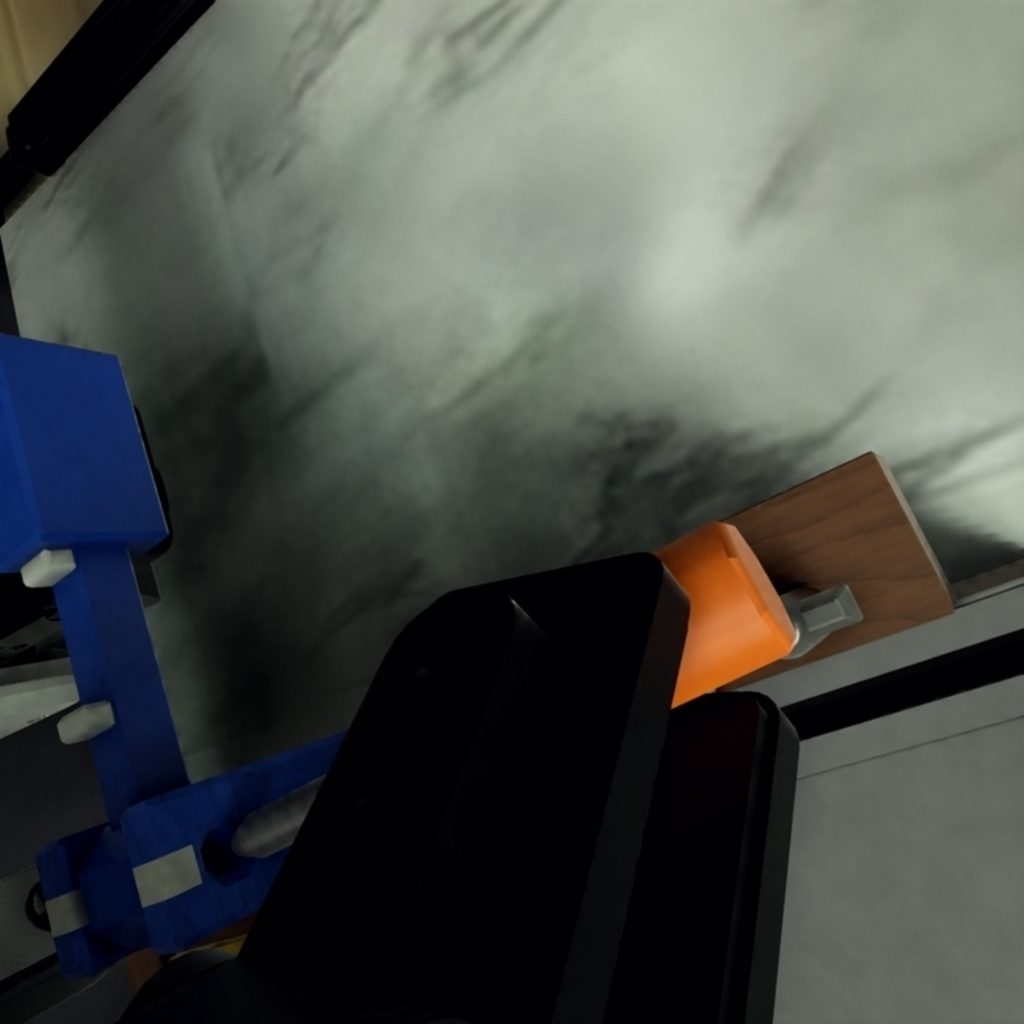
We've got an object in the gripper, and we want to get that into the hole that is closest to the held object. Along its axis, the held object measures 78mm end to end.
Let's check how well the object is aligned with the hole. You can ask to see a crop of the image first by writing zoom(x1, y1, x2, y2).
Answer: zoom(150, 760, 330, 940)
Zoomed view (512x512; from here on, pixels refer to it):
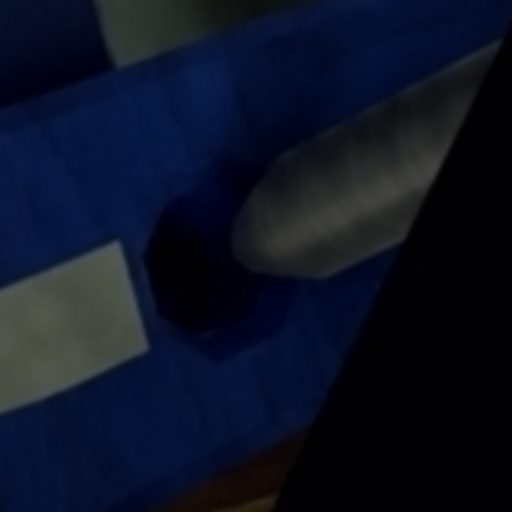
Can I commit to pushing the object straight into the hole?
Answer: Not yet. Tilt the object's tail end 5° down in the image and 7° towards the camera, pivoting on its leading end. Then guide it straight in.
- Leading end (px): (250, 242)
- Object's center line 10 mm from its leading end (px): (400, 166)
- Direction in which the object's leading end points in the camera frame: [-0.81, 0.49, 0.33]
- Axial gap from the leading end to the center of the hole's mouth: 2 mm
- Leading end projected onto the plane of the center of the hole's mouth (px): (225, 251)
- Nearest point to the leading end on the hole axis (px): (246, 245)
